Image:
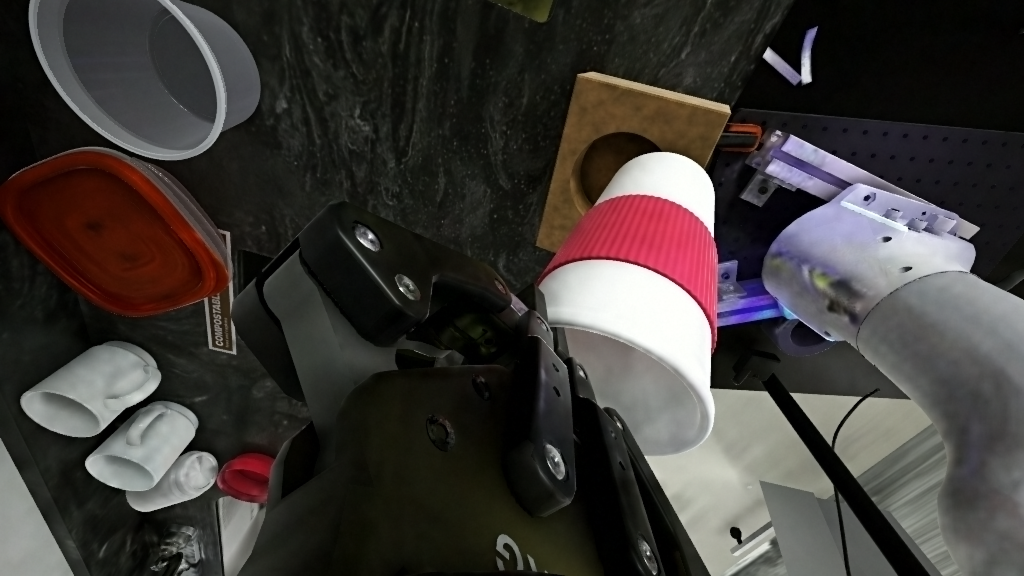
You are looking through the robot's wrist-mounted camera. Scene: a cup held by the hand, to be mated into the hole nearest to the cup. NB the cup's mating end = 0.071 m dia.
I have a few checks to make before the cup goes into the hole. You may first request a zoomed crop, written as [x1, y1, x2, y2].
[540, 100, 890, 450]
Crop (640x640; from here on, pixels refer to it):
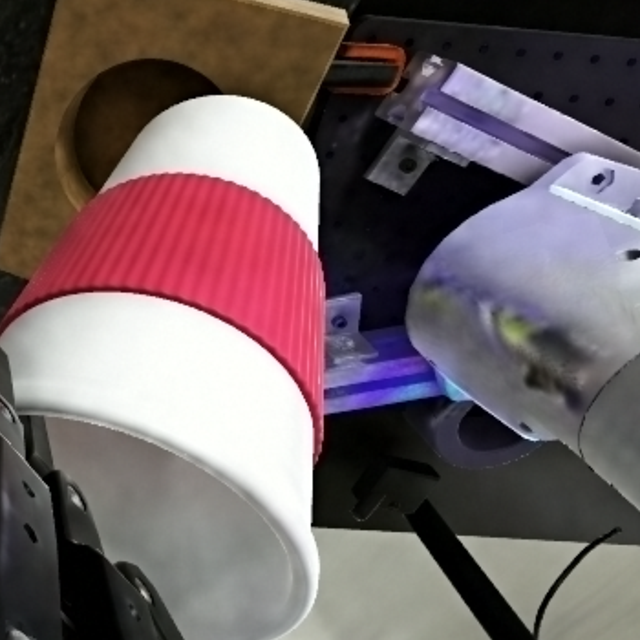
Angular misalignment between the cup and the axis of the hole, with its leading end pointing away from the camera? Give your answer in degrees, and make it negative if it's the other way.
-13.1
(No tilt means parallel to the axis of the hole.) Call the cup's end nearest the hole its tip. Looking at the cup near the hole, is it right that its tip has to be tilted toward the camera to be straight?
No
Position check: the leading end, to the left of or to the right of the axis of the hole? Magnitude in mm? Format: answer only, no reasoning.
29.3 mm right
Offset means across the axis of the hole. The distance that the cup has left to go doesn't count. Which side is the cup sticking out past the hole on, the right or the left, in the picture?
right
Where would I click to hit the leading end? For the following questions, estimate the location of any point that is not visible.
[216, 180]
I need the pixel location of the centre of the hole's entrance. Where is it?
[143, 155]
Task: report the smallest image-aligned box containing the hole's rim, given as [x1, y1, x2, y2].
[55, 58, 240, 240]
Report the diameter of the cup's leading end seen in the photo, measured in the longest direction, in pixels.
192
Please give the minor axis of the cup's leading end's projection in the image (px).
162
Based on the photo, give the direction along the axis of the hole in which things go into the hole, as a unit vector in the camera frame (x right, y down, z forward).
[0.41, -0.48, 0.78]
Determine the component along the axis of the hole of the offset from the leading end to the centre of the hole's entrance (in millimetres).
18.4
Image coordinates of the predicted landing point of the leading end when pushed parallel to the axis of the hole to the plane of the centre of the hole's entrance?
[222, 166]
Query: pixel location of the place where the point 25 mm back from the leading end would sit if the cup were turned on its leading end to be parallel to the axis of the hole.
[208, 202]
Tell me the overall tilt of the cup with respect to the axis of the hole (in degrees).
13.4
